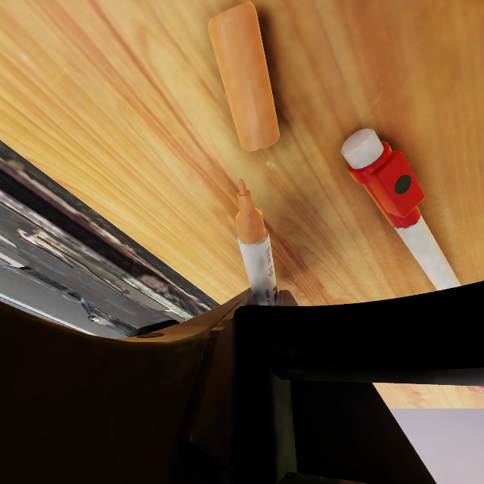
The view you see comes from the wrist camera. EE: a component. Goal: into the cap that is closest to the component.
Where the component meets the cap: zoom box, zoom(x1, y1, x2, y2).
zoom(150, 100, 320, 270)
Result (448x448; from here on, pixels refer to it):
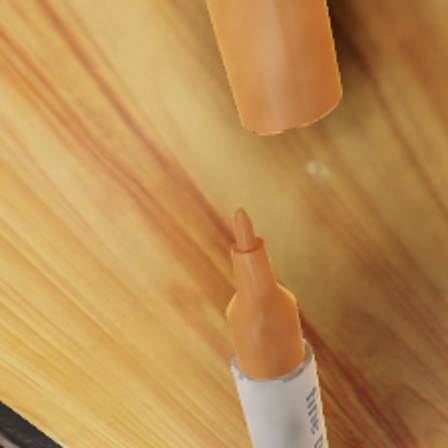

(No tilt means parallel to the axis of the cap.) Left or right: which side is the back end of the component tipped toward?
Left

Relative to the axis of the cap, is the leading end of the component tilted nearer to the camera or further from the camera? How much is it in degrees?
1° further

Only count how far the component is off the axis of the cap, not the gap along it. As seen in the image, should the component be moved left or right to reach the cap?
Right

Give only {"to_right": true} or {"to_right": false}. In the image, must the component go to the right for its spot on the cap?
{"to_right": true}

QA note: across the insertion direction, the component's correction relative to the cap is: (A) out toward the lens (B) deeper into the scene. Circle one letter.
B

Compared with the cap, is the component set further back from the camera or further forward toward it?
Further forward

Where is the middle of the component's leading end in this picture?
[239, 209]

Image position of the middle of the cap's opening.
[292, 112]

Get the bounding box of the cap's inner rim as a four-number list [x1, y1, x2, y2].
[250, 93, 335, 133]

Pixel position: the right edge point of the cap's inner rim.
[334, 97]

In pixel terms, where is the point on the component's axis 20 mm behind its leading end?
[266, 334]

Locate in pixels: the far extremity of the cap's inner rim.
[286, 99]

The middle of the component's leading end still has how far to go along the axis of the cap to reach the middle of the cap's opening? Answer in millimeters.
6.7 mm

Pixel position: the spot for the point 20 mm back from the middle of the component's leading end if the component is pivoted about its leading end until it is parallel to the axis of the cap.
[280, 330]

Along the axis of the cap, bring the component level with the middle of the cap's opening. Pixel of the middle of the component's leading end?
[223, 159]
